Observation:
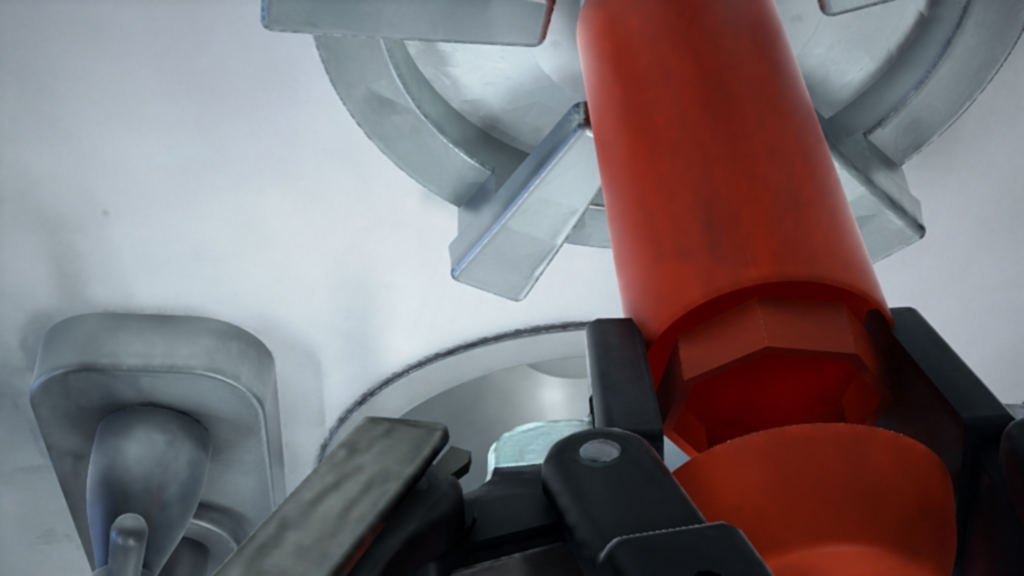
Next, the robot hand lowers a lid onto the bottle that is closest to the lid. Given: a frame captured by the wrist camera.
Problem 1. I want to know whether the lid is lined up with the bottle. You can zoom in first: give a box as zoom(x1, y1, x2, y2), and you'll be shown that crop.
zoom(474, 26, 1024, 576)
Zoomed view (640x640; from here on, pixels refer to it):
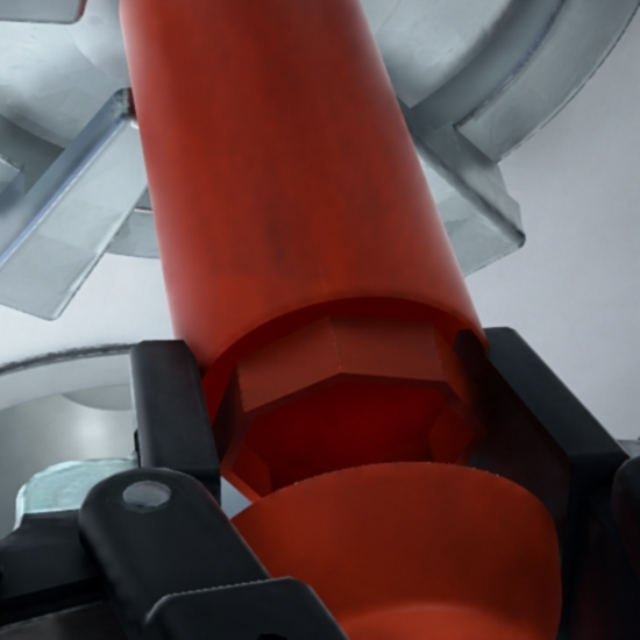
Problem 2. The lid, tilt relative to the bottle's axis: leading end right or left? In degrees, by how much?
0°
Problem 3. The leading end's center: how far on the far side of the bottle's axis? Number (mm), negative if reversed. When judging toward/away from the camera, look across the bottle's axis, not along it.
-5.2
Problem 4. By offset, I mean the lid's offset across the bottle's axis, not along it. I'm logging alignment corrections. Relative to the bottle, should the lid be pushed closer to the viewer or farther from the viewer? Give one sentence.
It should be pushed farther from the viewer.
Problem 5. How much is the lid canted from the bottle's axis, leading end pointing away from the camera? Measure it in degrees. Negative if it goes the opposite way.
1
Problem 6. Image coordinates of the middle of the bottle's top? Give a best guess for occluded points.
(351, 452)
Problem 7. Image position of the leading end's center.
(372, 562)
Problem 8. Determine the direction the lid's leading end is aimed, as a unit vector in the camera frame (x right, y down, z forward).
[-0.01, -0.75, 0.66]
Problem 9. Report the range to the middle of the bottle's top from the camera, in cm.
15.9 cm
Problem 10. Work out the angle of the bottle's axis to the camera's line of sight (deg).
57°
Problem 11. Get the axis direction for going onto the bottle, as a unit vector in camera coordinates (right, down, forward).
[-0.02, -0.76, 0.65]
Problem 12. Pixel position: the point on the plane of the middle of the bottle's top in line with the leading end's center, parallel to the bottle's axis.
(345, 426)
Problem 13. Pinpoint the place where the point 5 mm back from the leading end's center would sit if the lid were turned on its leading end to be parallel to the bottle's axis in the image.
(381, 607)
